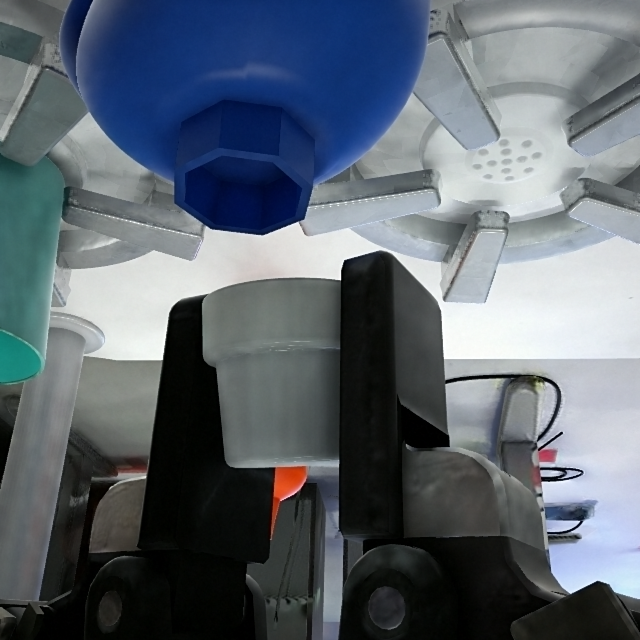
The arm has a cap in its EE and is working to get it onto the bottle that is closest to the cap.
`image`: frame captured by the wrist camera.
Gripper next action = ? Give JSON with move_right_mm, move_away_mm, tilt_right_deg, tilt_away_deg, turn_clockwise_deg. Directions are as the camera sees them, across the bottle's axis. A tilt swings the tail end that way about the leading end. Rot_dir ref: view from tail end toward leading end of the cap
{"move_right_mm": -7.5, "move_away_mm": -11.2, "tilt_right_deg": -5, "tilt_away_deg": -16, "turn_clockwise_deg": 0}
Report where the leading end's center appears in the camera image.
[289, 298]
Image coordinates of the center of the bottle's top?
[242, 195]
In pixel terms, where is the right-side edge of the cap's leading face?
[374, 297]
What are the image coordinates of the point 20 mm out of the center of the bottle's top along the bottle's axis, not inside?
[231, 324]
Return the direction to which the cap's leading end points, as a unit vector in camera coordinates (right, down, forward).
[-0.04, -0.98, 0.20]
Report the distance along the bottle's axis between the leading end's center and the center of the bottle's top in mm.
9.3 mm
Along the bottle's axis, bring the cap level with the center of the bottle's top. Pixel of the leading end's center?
[291, 244]
